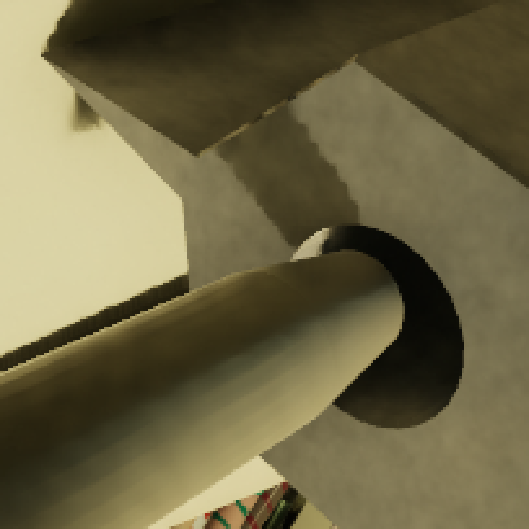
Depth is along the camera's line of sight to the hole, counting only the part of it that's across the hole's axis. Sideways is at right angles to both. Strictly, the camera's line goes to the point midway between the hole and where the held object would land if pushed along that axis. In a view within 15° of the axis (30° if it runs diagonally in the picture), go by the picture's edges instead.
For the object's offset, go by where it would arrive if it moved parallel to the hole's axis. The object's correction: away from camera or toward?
Away from the camera.
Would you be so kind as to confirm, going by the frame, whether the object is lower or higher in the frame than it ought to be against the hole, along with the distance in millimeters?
Higher, 2 mm
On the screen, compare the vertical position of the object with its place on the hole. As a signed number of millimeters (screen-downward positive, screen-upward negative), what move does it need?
+2 mm
